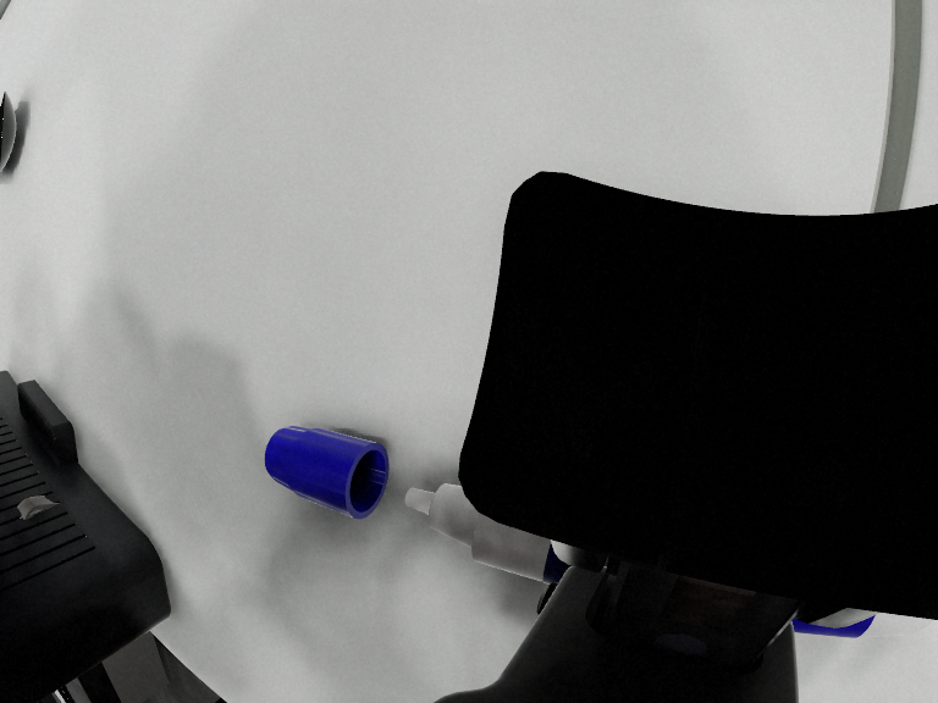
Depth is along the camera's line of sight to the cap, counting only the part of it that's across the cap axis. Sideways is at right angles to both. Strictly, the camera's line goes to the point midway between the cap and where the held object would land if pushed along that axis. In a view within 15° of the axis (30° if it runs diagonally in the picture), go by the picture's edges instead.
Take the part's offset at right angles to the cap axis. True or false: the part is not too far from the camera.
True
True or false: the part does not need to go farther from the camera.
False
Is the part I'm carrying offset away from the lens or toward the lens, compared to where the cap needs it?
It's offset toward the lens.
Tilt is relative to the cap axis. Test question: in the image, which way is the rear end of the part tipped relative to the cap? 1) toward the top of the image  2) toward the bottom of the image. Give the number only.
2
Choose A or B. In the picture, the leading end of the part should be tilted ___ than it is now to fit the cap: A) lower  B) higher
A
